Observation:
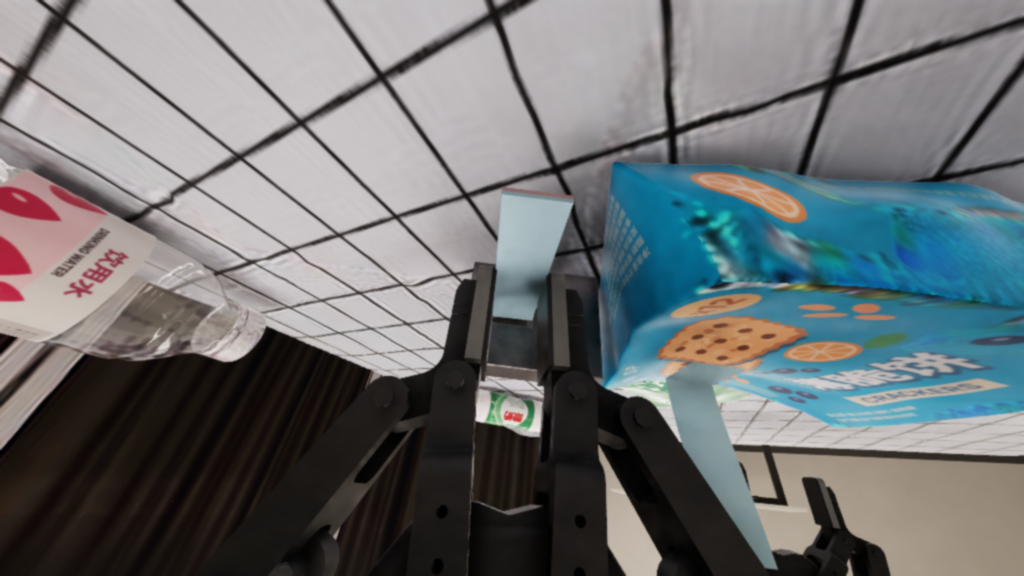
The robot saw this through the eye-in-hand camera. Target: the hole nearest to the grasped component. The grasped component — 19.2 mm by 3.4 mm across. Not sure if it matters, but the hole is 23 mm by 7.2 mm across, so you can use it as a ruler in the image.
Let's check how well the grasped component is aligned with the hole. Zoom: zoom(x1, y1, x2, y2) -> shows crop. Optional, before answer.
zoom(470, 180, 620, 330)
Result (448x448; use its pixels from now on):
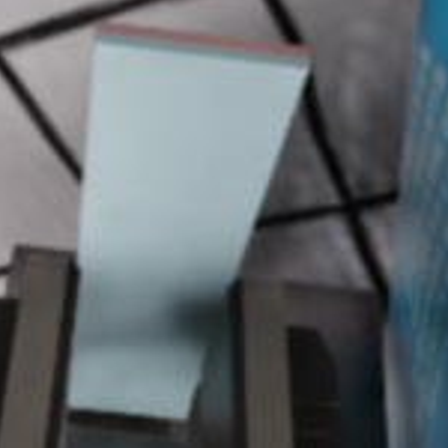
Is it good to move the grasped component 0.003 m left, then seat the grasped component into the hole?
No. Swing the grasped component's tail end 2 degrees to the far side, pivoting on its leading end. Then make that move, and slide it straight in.
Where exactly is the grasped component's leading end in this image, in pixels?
(126, 403)
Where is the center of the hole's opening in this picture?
(104, 408)
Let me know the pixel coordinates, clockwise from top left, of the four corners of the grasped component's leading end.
(67, 387), (187, 400), (186, 420), (65, 406)
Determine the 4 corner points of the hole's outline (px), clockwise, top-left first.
(36, 380), (177, 398), (174, 438), (29, 420)
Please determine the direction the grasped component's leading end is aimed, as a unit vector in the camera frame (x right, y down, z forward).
[-0.09, 0.49, 0.87]
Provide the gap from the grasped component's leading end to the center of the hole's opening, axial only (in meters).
0.002
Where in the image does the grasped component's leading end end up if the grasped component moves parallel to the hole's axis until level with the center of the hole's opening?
(125, 409)
